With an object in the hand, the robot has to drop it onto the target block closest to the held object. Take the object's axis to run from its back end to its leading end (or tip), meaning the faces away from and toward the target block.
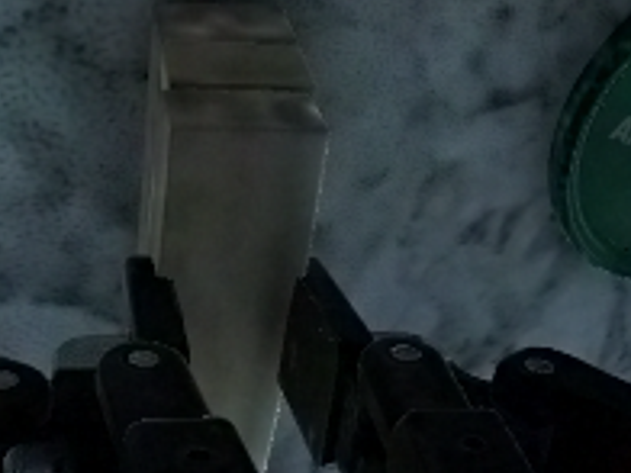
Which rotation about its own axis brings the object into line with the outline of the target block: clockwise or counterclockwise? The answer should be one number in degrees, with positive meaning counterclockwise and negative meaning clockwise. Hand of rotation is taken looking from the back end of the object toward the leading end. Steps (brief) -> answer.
Across its leading end, its midline runs from (145, 280) to (279, 280)
Matched to the target block, that would run from (145, 281) to (280, 279)
So it's rolled about 1° clockwise
Answer: 1
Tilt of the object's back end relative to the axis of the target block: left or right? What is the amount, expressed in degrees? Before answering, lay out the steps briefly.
Leading end at (213, 281)
10 mm back along its center line: (221, 313)
If it were straight, that would be at (221, 319)
The difference has a component of 1.7 px right
At about 5.76 px/mm, that's 1.7 / 5.76 = 0.3 mm
Its back end leans asin(0.3 / 10) = 2° that way, so its leading end points left
Answer: right, 2 degrees
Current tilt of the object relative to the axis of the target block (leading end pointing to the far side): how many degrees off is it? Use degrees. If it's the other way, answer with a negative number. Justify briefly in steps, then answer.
If it were straight, the object would be seen about 43° from end-on
It's seen about 36° from end-on
Its back end leans 43 - 36 = 7° to the near side, so its leading end points to the far side
Answer: 7
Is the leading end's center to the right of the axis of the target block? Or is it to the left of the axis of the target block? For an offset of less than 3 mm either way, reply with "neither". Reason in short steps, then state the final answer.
Leading end at (213, 281), target block at (221, 260)
Gap along the axis ≈ 5.2 mm
Pushed straight on, it lands at (209, 262)
Its miss has a component of 12.1 px left
Scale that way ≈ 5.38 px/mm
Offset = 12.1 / 5.38 = 2.2 mm
Answer: neither
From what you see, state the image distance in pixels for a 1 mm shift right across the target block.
5.4
